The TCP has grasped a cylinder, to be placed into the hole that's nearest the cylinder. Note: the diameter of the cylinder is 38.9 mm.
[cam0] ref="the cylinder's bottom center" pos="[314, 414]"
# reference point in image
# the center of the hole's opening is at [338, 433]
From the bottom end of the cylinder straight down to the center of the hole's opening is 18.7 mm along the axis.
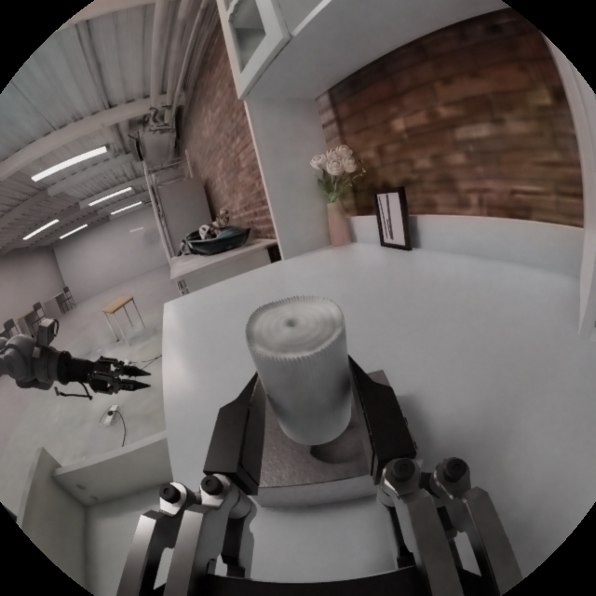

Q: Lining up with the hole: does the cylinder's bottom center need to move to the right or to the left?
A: right

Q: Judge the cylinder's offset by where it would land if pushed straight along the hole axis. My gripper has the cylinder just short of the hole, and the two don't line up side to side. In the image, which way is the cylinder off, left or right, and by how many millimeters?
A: Left, 10.3 mm

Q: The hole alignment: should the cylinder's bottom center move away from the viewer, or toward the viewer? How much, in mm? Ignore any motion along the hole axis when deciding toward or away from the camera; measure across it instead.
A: 2.0 mm toward

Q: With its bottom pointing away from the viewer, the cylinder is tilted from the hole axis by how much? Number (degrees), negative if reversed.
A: 10.0
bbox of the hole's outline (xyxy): [303, 406, 374, 463]
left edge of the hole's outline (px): [303, 441]
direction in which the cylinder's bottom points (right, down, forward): [0.17, 0.84, 0.52]
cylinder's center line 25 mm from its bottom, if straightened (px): [305, 380]
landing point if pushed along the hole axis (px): [320, 434]
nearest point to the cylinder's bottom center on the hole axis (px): [334, 412]
